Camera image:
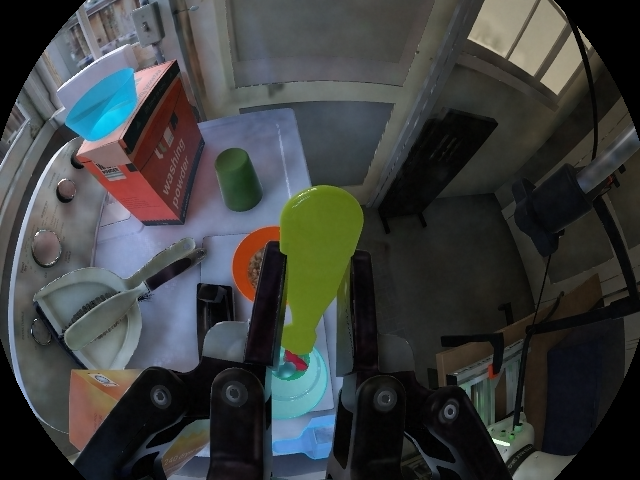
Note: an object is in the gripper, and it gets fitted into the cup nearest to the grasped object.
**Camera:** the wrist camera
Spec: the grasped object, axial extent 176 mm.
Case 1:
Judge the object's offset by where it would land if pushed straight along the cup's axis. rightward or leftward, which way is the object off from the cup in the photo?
rightward
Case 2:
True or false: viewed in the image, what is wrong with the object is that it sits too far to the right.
True
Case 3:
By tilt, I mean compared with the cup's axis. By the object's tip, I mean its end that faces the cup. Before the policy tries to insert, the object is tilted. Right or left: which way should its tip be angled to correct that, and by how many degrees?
Right, 3 degrees
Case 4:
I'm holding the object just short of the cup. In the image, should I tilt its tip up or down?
Up
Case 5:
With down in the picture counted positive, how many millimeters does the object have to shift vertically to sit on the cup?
23.0 mm
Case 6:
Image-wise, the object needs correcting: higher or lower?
Lower
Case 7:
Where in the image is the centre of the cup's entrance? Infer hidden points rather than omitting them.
(280, 377)
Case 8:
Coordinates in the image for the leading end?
(299, 354)
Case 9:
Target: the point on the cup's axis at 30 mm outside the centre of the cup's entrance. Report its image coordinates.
(277, 384)
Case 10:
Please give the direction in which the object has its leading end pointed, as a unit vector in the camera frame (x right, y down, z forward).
[-0.13, 0.64, 0.76]
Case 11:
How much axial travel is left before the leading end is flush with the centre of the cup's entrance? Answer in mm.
Unclear when looking along the axis: roughly 0 to 22 mm. A side view would settle it.
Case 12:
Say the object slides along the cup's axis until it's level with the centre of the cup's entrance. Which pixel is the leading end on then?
(299, 353)
